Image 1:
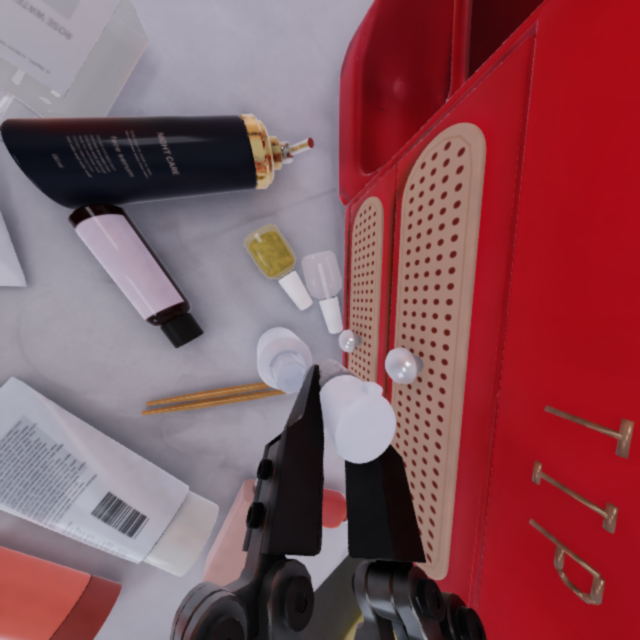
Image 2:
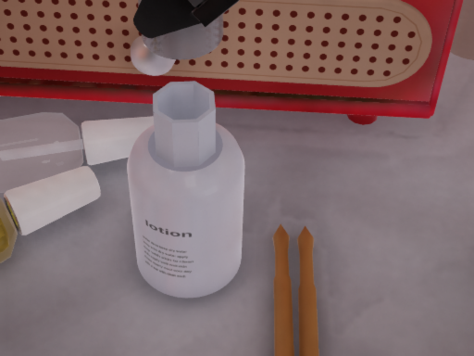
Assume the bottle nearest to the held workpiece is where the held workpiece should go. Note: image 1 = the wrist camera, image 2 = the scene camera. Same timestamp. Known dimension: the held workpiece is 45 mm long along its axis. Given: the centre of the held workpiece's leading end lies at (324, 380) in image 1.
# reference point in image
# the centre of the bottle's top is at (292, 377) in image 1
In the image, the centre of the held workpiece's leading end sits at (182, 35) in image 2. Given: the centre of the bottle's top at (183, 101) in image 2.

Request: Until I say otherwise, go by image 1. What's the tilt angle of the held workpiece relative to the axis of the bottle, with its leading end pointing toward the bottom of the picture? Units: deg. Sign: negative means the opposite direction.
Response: 1.2
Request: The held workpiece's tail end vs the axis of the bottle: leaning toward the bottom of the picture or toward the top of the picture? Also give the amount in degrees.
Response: Up, 1.2 degrees
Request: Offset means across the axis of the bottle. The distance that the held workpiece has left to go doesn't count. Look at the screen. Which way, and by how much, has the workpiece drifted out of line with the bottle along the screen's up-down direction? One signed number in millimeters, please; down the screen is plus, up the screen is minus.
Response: -1 mm
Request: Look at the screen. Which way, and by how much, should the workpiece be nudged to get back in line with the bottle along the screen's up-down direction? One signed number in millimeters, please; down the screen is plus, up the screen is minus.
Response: +1 mm
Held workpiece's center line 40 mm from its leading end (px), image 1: (360, 422)
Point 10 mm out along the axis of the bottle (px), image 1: (295, 384)
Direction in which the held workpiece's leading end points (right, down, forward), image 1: [-0.30, -0.08, 0.95]
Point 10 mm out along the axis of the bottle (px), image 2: (183, 76)
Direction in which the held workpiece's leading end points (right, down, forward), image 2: [0.00, 0.69, 0.73]
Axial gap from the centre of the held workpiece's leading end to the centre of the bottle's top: 13 mm
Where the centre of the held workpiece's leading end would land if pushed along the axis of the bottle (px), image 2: (183, 69)
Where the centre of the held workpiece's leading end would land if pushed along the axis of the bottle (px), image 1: (317, 372)
